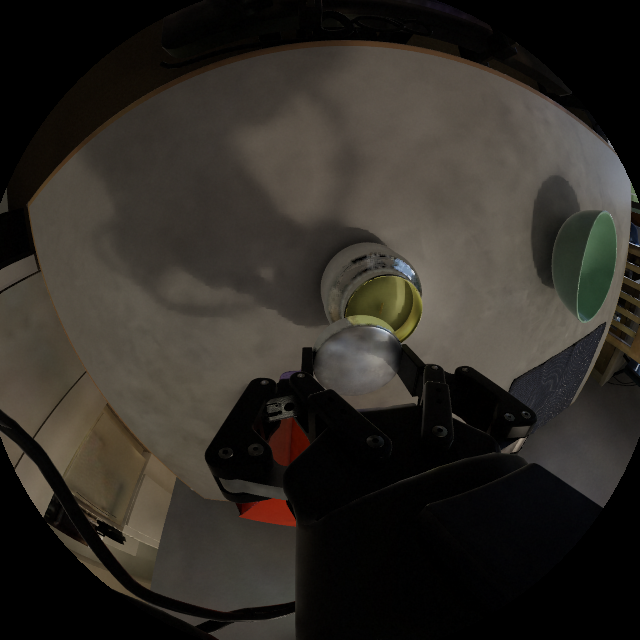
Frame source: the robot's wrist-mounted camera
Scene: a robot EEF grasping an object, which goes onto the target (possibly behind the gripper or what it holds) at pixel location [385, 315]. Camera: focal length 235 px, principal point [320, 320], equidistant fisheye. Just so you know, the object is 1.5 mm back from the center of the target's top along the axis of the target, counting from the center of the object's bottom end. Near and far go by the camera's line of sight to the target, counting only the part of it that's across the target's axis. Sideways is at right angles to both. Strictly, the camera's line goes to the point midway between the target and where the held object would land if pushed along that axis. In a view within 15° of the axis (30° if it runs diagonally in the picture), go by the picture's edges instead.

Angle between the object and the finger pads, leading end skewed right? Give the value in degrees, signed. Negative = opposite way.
-1

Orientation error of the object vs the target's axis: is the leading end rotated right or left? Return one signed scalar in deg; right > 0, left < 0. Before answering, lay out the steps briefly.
Leading end at [356, 353]
10 mm back along its center line: [358, 362]
If it were straight, that would be at [358, 362]
The difference has a component of 0.3 px left
At about 1.44 px/mm, that's 0.3 / 1.44 = 0.2 mm
Its tail end leans asin(0.2 / 10) = 1° that way, so its leading end points right
So: 1

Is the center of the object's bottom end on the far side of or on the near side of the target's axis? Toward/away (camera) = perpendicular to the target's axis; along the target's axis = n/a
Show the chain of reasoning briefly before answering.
Leading end at [356, 353], target at [385, 315]
Gap along the axis ≈ 1.5 mm
Pushed straight on, it lands at [355, 352]
Its miss has a component of 21.1 px to the far side
Scale that way ≈ 1.17 px/mm
Offset = 21.1 / 1.17 = 18.0 mm
So: Far side
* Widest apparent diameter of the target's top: 83 px
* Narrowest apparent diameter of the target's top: 71 px
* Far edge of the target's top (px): [397, 345]
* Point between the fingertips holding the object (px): [355, 355]
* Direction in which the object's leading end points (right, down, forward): [-0.05, -0.48, 0.88]
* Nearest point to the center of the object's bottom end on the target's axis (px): [386, 316]
